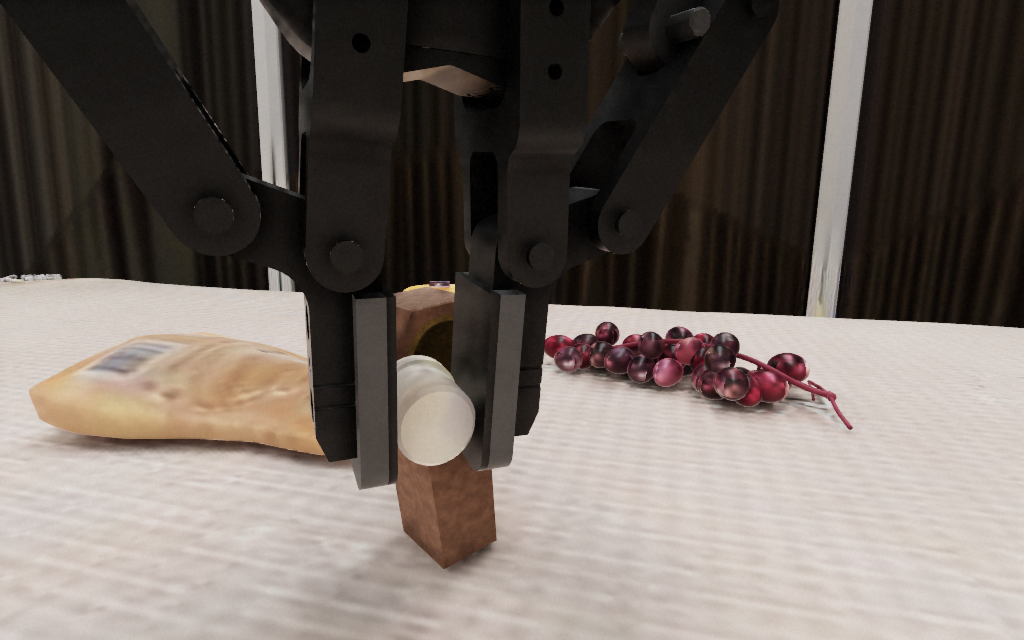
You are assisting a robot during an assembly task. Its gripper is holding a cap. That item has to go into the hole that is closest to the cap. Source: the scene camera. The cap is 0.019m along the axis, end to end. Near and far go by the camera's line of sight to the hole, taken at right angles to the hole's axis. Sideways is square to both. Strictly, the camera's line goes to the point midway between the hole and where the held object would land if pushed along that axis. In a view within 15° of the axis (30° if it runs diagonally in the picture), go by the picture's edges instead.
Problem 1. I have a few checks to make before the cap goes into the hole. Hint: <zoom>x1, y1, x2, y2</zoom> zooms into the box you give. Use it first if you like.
<zoom>210, 180, 580, 550</zoom>
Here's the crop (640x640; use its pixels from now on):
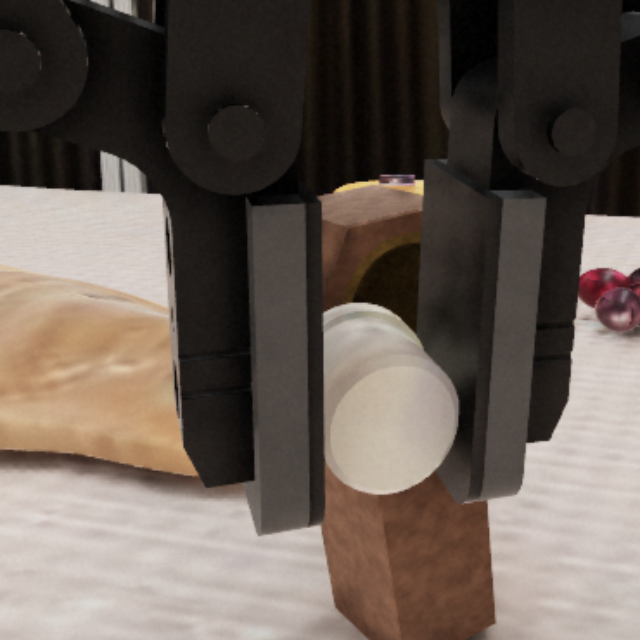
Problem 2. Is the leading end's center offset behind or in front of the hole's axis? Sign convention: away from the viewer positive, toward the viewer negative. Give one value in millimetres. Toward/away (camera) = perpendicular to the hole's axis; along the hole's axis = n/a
-16
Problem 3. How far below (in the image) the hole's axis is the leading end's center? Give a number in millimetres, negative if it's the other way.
10
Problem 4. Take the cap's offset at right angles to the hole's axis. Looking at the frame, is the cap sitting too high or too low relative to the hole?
Too low
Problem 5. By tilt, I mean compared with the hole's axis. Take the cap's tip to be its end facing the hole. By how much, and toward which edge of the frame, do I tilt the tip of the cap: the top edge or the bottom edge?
11.1° toward the bottom edge
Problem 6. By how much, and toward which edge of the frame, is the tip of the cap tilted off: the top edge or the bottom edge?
11.1° toward the top edge
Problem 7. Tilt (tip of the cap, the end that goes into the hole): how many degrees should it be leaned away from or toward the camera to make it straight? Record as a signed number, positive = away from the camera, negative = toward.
-10.5°
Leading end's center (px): [353, 369]
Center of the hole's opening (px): [413, 315]
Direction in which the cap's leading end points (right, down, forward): [-0.39, -0.25, 0.89]
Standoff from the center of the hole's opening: 16 mm
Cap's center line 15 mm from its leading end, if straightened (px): [415, 401]
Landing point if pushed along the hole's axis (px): [297, 339]
